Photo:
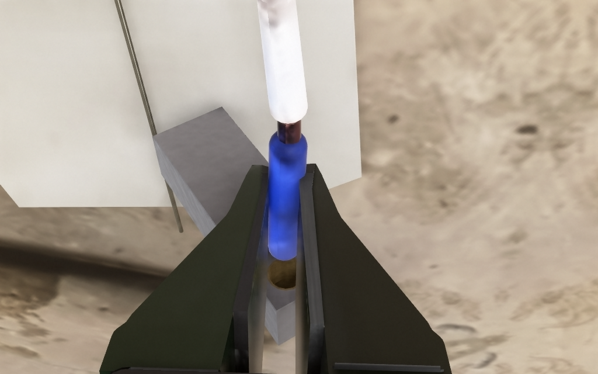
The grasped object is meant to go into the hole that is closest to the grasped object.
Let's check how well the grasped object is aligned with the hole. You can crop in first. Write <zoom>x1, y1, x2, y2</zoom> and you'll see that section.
<zoom>160, 160, 330, 330</zoom>
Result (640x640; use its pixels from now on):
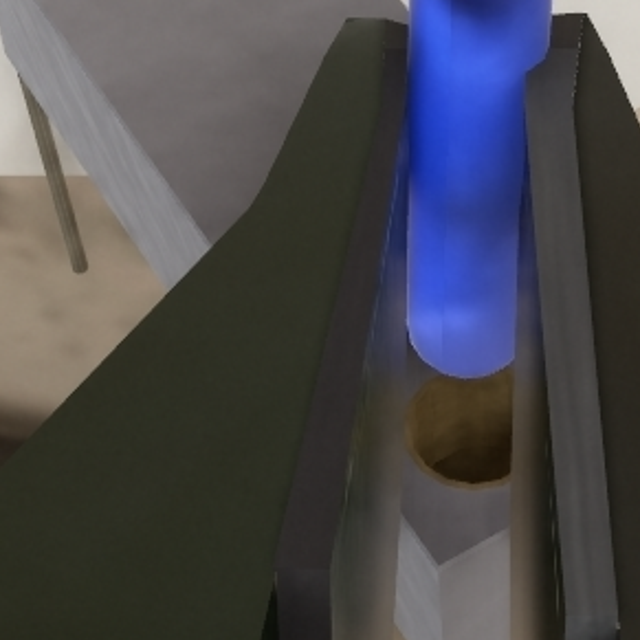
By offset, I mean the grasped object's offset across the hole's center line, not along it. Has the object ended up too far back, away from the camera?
Yes
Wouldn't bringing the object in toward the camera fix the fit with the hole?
Yes
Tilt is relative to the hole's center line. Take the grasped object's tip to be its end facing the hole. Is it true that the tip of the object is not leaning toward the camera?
Yes
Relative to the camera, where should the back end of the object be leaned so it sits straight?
Away from the camera
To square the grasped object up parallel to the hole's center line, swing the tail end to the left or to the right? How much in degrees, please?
0°
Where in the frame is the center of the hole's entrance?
x=477, y=425
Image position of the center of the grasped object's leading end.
x=468, y=340
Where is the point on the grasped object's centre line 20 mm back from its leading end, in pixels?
x=464, y=196
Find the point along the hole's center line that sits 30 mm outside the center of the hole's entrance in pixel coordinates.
x=469, y=200
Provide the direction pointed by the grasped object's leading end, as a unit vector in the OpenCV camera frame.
[0.00, 0.62, 0.79]
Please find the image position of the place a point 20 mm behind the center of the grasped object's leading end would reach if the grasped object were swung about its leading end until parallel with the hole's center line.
x=462, y=189
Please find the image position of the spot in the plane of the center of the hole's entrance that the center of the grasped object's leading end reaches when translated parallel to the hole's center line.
x=470, y=379
